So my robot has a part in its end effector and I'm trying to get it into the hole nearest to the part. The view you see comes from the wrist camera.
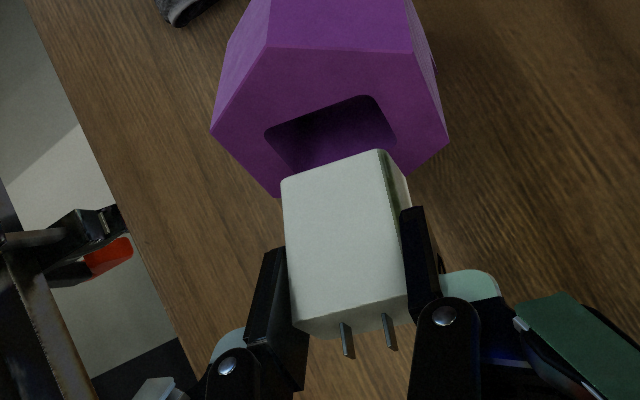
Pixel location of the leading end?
(343, 180)

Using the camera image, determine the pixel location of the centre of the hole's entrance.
(330, 138)

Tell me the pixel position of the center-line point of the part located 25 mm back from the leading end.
(353, 246)

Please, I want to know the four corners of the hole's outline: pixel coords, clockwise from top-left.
(258, 131), (370, 89), (400, 145), (298, 178)

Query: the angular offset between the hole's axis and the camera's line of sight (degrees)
46

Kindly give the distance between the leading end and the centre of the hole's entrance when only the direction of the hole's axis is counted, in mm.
20.1

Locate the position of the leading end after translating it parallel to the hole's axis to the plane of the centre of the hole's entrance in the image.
(341, 137)

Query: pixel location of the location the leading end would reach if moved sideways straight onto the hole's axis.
(331, 181)

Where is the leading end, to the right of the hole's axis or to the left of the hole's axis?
Right

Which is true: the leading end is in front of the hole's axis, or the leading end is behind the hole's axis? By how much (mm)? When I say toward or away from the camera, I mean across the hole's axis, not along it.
0.6 mm in front

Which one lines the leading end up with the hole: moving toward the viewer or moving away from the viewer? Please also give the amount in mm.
0.6 mm away

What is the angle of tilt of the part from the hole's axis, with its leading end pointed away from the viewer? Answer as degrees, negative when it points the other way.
-3

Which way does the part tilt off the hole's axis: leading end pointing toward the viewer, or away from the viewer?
Toward

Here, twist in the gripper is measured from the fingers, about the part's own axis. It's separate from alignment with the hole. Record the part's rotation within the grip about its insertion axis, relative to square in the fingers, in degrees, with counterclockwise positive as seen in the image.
+2°

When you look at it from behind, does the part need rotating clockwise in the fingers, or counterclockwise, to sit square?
clockwise

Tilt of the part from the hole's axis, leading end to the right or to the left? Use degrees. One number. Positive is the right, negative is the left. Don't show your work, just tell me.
-6

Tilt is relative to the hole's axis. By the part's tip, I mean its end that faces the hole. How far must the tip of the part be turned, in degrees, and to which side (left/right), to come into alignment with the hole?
6 degrees, right
